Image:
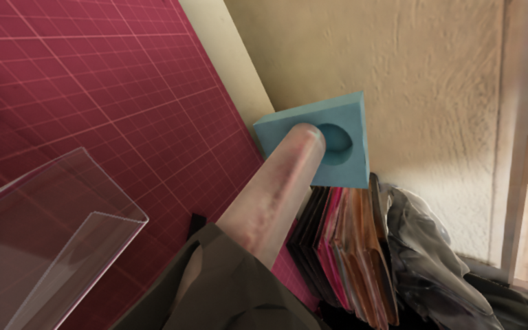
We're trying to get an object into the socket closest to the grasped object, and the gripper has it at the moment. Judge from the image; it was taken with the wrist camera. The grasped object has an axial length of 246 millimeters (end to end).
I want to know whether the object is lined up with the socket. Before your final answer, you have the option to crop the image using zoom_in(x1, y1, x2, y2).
zoom_in(200, 90, 400, 290)
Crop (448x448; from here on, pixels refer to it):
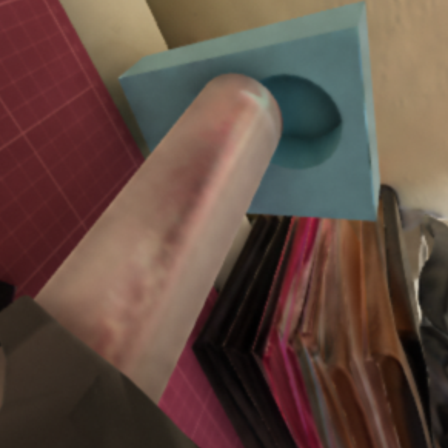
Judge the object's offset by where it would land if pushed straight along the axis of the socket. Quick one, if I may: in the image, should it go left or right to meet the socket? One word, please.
right
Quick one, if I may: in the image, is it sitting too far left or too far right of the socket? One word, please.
left
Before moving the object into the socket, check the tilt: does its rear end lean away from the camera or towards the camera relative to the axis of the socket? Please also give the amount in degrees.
away, 1°
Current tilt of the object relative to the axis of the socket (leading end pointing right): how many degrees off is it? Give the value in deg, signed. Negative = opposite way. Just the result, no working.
1
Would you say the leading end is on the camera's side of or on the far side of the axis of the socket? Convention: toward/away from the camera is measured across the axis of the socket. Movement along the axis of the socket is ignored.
far side
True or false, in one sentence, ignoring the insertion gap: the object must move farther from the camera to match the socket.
False, it must not move farther from the camera.
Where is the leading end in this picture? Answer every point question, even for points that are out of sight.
[239, 117]
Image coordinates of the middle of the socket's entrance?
[287, 125]
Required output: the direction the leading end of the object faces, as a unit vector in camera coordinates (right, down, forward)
[0.49, -0.60, 0.63]
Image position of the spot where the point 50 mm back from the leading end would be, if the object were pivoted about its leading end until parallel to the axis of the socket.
[198, 187]
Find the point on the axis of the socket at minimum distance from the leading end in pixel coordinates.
[286, 128]
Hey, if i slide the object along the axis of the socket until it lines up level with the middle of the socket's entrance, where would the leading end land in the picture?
[240, 115]
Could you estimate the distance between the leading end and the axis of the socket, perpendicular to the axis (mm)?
21 mm
